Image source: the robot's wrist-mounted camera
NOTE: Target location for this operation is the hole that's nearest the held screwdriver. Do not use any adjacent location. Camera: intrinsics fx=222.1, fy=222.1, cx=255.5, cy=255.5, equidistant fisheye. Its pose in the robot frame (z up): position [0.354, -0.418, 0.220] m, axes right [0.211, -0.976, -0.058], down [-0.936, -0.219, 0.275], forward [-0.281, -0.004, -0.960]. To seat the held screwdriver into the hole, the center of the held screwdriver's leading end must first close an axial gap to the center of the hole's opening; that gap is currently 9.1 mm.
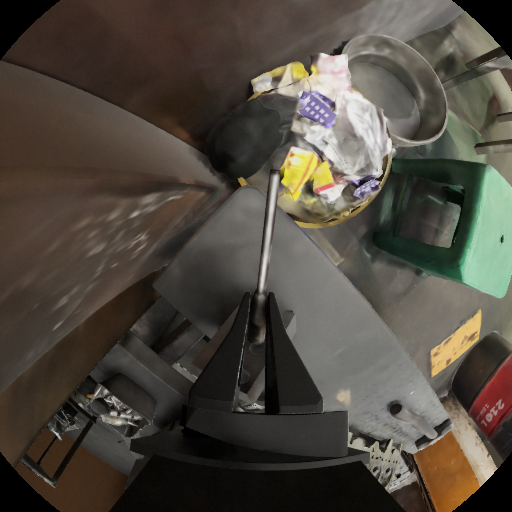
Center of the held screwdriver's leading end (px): (255, 338)
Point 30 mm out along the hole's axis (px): (252, 325)
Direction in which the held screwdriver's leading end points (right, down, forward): [-0.09, 0.86, 0.50]
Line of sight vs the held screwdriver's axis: 39.1°
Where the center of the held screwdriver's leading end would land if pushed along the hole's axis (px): (256, 344)
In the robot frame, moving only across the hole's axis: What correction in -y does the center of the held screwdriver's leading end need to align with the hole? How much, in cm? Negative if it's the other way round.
0.16
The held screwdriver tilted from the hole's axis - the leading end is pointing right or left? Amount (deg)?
Left, 14.2°
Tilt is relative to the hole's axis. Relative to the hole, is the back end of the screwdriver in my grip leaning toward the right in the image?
Yes
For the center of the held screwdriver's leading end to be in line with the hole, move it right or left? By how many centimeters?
Right, 0.04 cm
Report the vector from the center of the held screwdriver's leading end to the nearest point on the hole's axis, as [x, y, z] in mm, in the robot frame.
[-0.7, -1.6, 3.6]
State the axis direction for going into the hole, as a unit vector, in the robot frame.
[-0.89, -0.33, -0.31]
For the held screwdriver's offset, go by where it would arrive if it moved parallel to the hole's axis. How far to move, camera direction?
4.0 mm toward the camera.
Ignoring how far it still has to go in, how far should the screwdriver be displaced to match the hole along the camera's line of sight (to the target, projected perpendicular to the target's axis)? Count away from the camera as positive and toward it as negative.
-4.0 mm
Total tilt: 14.2°
